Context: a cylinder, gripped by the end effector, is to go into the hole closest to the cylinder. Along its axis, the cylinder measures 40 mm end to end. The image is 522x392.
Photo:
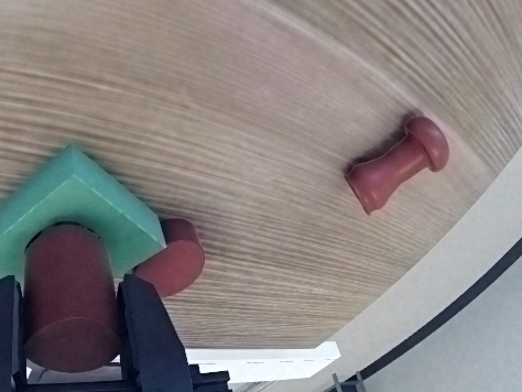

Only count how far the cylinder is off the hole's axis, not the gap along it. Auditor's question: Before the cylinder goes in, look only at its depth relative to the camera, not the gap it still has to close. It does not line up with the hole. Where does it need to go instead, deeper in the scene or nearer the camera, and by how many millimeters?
Deeper in the scene, 6 mm
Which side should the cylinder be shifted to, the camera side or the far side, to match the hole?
The far side, 6 mm.
